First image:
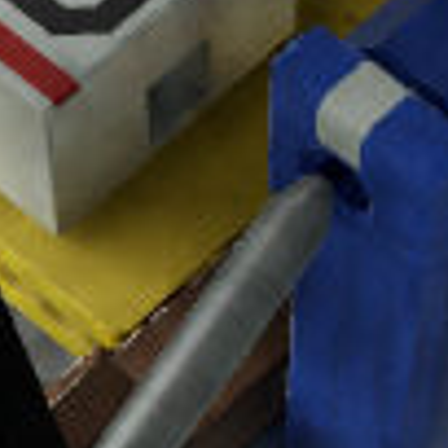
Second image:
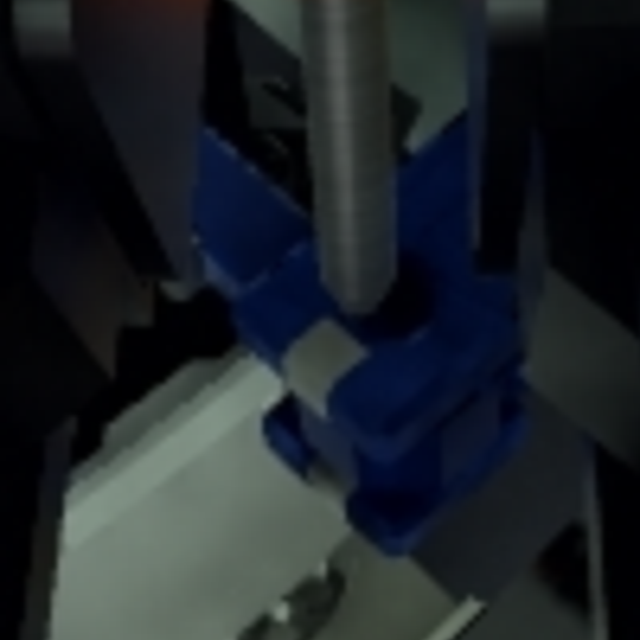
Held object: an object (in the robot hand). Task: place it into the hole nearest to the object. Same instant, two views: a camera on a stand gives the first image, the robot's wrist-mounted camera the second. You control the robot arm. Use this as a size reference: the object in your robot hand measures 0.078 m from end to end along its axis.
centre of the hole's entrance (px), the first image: (335, 187)
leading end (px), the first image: (322, 183)
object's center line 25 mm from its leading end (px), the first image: (161, 413)
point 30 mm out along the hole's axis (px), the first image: (94, 402)
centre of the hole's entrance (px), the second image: (392, 296)
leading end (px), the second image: (360, 305)
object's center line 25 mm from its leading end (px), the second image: (345, 58)
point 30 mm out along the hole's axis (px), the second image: (376, 68)
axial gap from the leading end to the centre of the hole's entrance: 2.1 mm
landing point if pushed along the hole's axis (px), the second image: (361, 318)
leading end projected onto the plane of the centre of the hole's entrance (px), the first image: (339, 168)

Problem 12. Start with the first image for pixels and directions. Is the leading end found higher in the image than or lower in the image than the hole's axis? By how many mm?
higher, 1.0 mm

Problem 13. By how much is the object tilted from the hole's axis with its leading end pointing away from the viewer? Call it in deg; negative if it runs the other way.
-5

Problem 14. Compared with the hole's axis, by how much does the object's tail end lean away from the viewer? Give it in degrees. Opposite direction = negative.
5

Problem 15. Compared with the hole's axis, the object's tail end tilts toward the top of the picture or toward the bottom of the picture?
down

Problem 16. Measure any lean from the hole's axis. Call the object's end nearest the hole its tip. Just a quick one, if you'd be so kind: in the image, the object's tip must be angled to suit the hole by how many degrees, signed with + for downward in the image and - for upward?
+13°

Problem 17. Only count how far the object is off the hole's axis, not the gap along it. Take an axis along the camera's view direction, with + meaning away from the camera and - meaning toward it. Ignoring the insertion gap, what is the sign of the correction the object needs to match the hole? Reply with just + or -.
+

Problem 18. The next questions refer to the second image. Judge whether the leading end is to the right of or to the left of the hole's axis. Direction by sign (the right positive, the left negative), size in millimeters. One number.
-2.6
